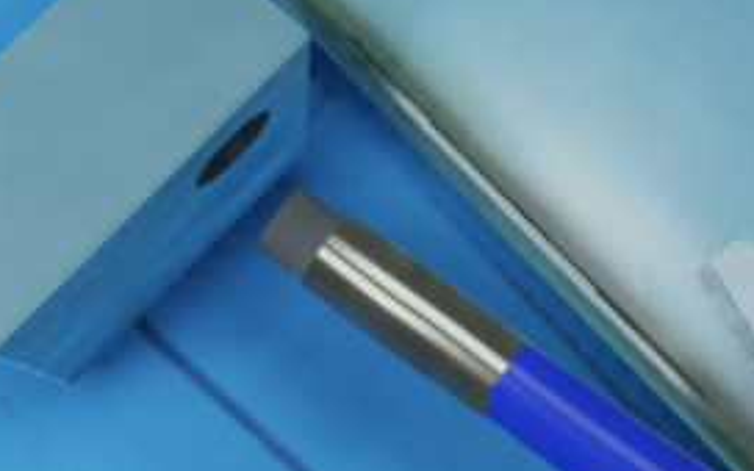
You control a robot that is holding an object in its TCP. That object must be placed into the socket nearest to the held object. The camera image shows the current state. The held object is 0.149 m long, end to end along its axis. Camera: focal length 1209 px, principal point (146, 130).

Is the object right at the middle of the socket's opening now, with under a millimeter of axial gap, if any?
No
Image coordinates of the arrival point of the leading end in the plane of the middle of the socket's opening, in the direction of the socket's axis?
(229, 170)
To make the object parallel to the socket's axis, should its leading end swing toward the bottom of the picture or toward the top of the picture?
Up
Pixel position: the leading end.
(278, 216)
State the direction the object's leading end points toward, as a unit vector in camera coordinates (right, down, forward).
[-0.78, -0.56, 0.28]
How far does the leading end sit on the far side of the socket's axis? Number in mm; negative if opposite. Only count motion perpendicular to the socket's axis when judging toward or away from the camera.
6.4
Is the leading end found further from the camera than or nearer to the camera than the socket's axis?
Further
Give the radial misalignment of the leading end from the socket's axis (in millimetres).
6.7 mm
